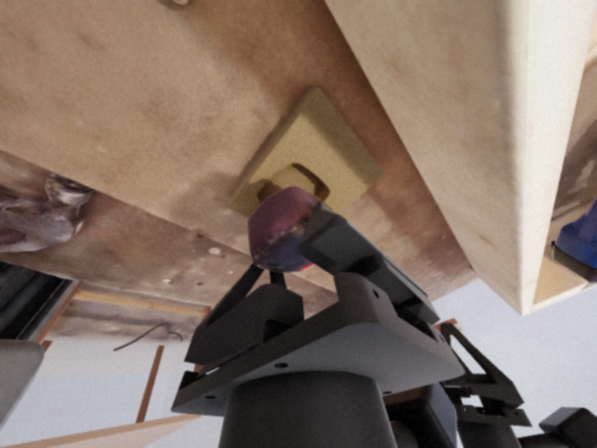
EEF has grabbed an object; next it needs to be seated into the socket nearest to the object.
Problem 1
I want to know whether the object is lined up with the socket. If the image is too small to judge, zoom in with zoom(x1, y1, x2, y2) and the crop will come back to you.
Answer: zoom(220, 90, 410, 280)
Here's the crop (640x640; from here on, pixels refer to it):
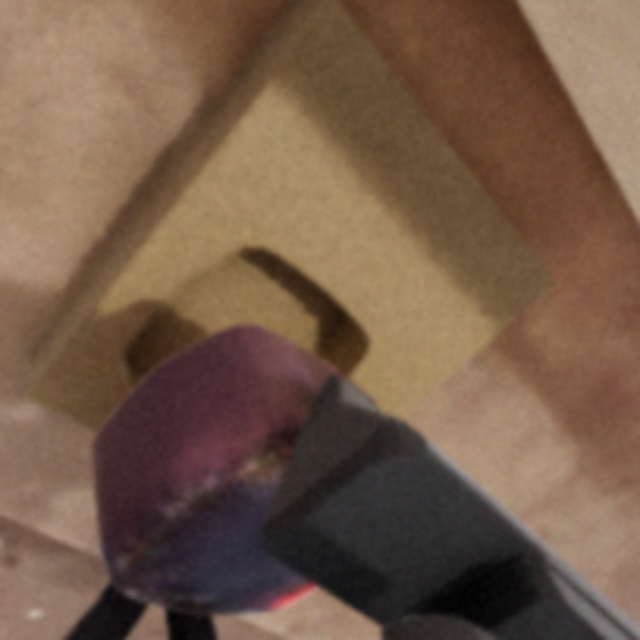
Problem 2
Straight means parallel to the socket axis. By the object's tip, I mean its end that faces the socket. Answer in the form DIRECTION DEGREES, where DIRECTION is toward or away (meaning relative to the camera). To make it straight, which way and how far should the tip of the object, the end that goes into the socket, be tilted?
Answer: away 8
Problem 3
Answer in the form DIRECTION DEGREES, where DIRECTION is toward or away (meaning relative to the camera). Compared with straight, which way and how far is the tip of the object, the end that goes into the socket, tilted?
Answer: toward 8
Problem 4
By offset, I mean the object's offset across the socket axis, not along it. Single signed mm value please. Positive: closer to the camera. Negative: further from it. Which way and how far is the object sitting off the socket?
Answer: 3.5
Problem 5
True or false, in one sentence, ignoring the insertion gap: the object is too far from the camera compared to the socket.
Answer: False, it is not too far from the camera.
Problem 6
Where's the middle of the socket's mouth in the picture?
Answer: [250, 364]
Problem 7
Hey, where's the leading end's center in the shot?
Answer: [237, 431]
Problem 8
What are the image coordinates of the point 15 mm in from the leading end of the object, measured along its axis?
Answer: [251, 475]
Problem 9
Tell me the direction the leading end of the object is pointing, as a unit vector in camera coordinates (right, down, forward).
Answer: [-0.26, -0.73, 0.63]
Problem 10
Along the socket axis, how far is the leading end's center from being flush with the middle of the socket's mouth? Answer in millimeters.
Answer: 31.1 mm
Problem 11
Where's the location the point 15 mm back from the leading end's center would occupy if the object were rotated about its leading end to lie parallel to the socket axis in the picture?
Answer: [249, 470]
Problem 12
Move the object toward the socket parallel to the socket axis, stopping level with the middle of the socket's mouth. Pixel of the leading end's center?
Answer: [217, 365]
